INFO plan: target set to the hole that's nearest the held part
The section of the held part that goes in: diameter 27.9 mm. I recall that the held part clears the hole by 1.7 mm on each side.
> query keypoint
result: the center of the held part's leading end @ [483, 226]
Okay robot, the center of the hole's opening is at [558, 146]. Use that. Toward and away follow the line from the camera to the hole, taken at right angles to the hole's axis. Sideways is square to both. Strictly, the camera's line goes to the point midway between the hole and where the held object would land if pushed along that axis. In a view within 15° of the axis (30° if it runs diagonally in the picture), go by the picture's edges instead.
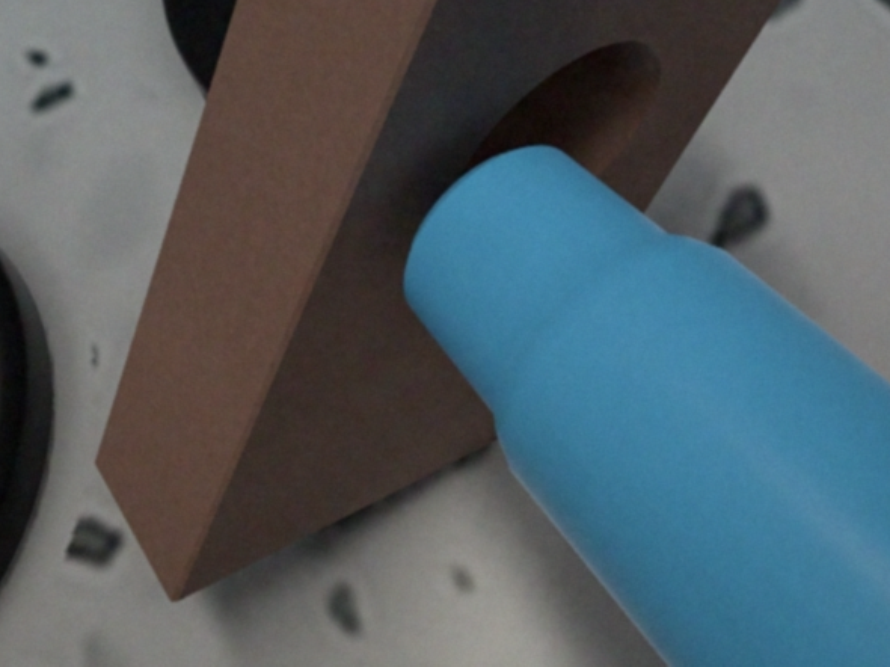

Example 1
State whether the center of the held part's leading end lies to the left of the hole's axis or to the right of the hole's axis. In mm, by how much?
12.1 mm left

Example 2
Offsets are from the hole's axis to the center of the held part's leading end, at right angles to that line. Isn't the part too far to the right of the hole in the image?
No

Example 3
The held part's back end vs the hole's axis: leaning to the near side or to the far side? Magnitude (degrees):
7.5° to the near side

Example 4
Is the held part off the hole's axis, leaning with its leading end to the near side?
No

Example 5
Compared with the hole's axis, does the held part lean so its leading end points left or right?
Left

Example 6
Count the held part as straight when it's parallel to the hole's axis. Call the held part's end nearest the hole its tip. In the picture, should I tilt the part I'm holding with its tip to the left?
No

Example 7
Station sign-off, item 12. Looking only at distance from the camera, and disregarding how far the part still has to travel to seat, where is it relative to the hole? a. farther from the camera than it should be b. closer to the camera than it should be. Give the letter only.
b

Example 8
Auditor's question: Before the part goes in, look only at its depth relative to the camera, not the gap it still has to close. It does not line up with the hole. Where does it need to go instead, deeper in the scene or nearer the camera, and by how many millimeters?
Deeper in the scene, 11.3 mm
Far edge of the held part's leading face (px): [521, 261]
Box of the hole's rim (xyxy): [450, 41, 660, 242]
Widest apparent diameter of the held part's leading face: 215 px
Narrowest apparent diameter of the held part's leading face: 111 px
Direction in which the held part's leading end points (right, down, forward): [-0.58, -0.54, 0.61]
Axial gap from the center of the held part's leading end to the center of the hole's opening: 6.0 mm
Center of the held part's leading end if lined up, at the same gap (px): [592, 181]
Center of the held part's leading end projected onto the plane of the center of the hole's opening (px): [450, 187]
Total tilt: 8.6°
